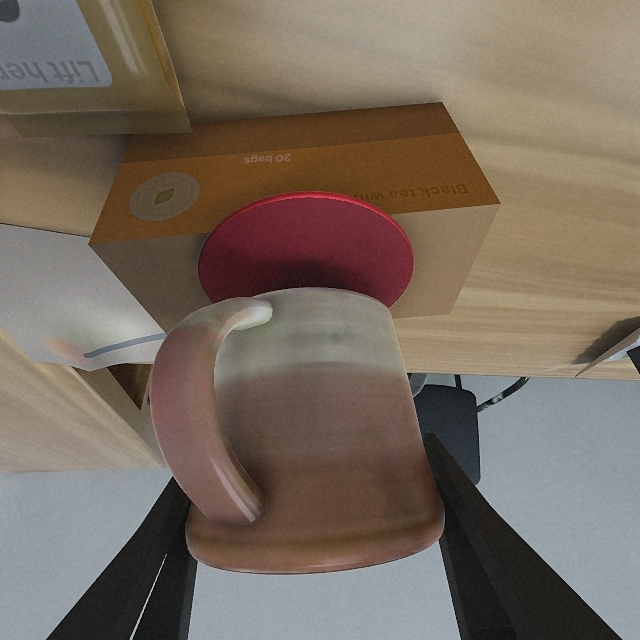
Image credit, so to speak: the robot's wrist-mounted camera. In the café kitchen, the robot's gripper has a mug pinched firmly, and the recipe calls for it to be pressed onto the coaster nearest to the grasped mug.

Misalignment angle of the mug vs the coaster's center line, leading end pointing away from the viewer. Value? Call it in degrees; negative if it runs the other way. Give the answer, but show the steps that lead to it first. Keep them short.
If it were straight, the mug would be seen about 59° from end-on
It's seen about 68° from end-on
Its rear end leans 68 - 59 = 9° away from the viewer, so its leading end points toward the viewer
=> -9
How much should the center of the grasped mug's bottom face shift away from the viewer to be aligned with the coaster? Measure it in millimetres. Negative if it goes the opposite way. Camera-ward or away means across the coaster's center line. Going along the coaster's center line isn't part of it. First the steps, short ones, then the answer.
Leading end at (308, 323), coaster at (308, 285)
Gap along the axis ≈ 10.6 mm
Pushed straight on, it lands at (307, 304)
Its miss has a component of 19.5 px away from the viewer
Scale that way ≈ 1.31 px/mm
Offset = 19.5 / 1.31 = 14.9 mm
=> -14.9
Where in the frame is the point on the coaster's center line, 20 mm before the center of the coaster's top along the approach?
(310, 324)
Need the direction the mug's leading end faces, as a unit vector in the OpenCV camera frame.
[-0.06, -0.92, 0.39]
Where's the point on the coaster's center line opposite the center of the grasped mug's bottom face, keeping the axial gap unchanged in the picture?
(309, 305)
